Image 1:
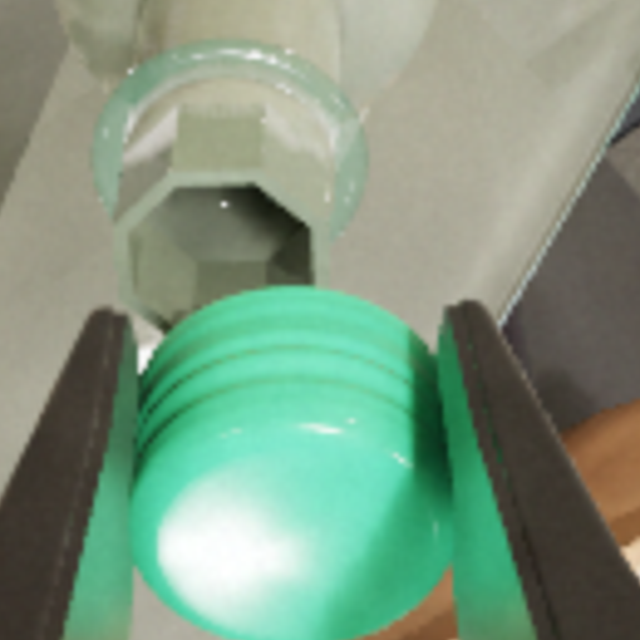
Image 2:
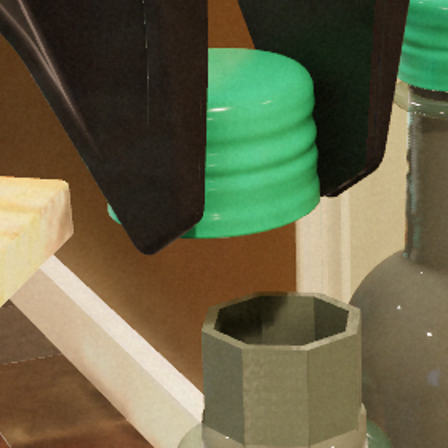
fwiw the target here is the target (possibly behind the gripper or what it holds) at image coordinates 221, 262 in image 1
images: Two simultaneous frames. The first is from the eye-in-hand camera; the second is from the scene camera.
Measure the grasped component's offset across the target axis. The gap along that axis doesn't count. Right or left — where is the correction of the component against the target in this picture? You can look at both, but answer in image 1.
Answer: Left
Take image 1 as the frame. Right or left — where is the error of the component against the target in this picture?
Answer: Right
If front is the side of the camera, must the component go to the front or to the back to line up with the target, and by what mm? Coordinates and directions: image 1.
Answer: To the front, 4 mm.
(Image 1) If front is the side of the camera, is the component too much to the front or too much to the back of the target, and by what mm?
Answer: Too much to the back, 4 mm.
